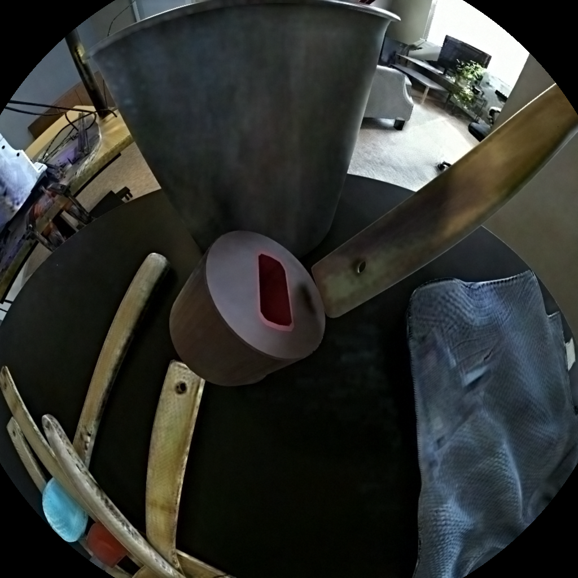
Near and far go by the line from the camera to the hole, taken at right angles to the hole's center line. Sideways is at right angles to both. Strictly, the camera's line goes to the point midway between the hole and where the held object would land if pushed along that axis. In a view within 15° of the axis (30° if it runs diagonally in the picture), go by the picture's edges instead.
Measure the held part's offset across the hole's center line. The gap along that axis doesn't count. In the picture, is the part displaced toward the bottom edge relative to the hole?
Yes
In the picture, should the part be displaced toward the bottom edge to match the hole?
No
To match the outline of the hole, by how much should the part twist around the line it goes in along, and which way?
Clockwise, 10°.
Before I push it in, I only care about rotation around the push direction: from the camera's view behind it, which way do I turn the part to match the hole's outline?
Clockwise
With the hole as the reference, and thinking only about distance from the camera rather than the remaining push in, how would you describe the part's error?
Further from the camera than the target
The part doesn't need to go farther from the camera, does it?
No, it doesn't.
